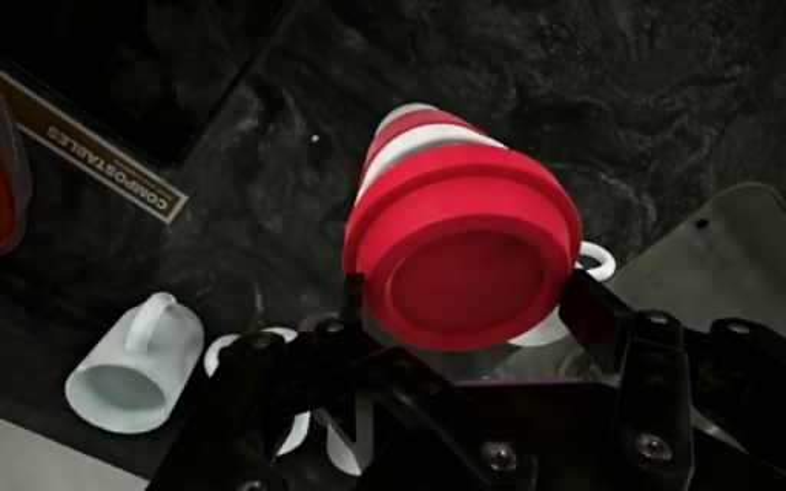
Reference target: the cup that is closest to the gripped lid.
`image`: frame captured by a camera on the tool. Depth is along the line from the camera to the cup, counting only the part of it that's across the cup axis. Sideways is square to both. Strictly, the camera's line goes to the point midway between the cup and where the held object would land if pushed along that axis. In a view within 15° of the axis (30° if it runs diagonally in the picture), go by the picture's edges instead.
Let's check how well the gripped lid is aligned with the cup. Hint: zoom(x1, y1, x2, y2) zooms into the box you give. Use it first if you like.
zoom(260, 20, 620, 380)
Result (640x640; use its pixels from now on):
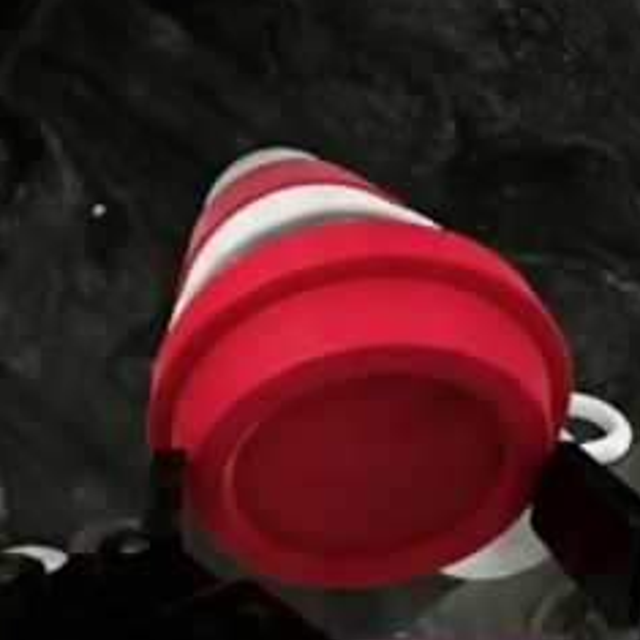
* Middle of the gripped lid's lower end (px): (348, 395)
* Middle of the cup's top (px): (335, 375)
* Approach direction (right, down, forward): [-0.05, -0.45, 0.89]
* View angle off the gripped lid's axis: 42.6°
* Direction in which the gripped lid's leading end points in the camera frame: [-0.04, -0.66, 0.75]
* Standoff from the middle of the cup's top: 16.1 mm
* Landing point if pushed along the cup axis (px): (337, 367)
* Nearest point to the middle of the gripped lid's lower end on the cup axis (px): (346, 403)

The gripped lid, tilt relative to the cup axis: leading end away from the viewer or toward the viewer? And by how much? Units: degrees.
13.4° toward

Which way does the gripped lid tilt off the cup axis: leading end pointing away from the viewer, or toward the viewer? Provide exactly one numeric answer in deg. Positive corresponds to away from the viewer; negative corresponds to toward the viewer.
-13.4

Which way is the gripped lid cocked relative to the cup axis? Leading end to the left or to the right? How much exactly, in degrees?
5.8° right

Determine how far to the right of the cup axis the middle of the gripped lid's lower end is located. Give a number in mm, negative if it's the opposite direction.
1.2

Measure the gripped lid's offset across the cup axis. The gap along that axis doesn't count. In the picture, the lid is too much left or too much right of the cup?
Too much right
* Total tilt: 14.6°
